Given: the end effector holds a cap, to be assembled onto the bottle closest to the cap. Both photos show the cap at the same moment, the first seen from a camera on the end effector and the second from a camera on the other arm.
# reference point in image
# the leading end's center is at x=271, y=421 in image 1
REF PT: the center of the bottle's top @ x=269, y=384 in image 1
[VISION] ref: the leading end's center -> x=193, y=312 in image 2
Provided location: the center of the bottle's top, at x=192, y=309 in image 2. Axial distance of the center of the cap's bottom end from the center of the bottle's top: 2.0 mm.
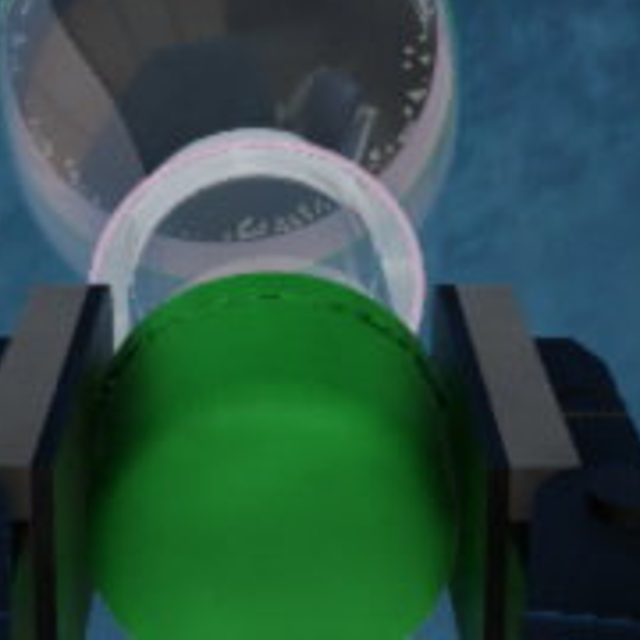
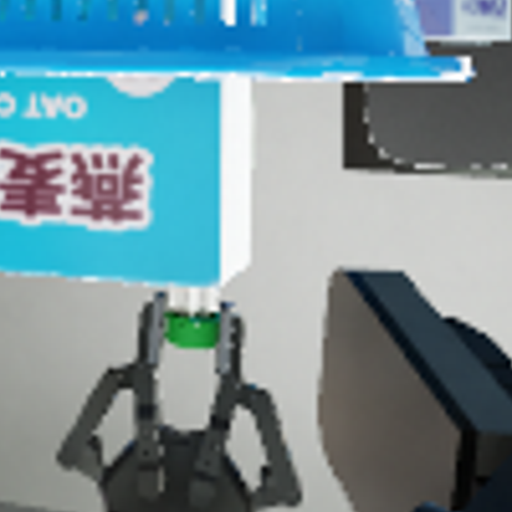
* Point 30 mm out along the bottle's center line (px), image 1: x=297, y=604
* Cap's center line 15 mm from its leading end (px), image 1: x=271, y=538
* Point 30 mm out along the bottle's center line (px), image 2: x=192, y=364
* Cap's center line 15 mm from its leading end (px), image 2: x=191, y=339
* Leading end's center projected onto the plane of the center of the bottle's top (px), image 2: x=193, y=309
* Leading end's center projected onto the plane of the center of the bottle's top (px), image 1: x=269, y=409
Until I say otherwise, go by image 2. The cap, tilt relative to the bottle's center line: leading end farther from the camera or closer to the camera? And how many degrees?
Closer, 5.1°
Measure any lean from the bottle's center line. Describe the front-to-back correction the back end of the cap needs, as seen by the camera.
Leaning toward the camera
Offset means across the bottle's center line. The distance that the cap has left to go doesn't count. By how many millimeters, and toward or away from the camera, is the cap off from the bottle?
2.4 mm away from the camera.
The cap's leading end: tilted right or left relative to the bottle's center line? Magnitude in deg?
Right, 3.5°
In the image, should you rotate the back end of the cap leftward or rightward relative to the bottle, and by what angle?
Rightward, 3.5°
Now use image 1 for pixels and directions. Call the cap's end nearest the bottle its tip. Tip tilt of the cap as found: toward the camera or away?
As found, the tip is tilted 4.4° toward the camera.
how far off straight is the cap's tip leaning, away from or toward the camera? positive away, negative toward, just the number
-4.4°
